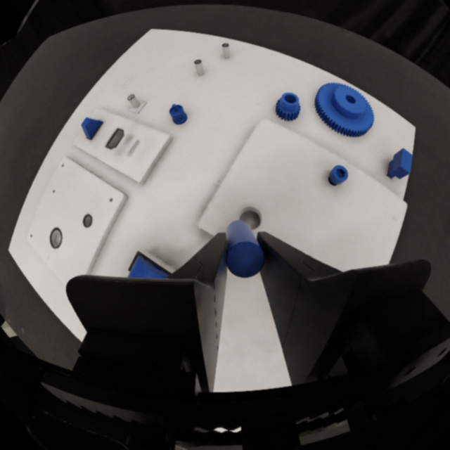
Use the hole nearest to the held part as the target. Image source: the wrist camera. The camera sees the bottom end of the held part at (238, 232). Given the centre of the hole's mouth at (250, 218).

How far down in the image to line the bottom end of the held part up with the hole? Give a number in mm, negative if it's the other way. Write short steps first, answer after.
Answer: Lower end at (238, 232), hole at (250, 218)
Gap along the axis ≈ 17.6 mm
Pushed straight in, it lands at (239, 235)
Its miss has a component of 16.8 px down in the image
Scale that way ≈ 1.39 px/mm
Offset = 16.8 / 1.39 = 12.1 mm
Answer: -12.1
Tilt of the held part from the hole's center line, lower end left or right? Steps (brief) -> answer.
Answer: Lower end at (238, 232)
30 mm back along its center line: (242, 246)
If it were straight, that would be at (236, 226)
The difference has a component of 5.3 px right
At about 2.02 px/mm, that's 5.3 / 2.02 = 2.6 mm
Its rear end leans asin(2.6 / 30) = 5° that way, so its lower end points left
Answer: left
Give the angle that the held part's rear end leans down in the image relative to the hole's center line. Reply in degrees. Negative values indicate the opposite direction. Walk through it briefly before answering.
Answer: Lower end at (238, 232)
30 mm back along its center line: (242, 246)
If it were straight, that would be at (236, 226)
The difference has a component of 20.2 px down in the image
At about 2.01 px/mm, that's 20.2 / 2.01 = 10.0 mm
Its rear end leans asin(10.0 / 30) = 19° that way, so its lower end points up in the image
Answer: 19
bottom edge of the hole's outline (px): (250, 230)
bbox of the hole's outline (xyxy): [238, 206, 261, 229]
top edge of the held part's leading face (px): (238, 220)
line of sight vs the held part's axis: 14 deg
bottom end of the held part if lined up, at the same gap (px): (250, 213)
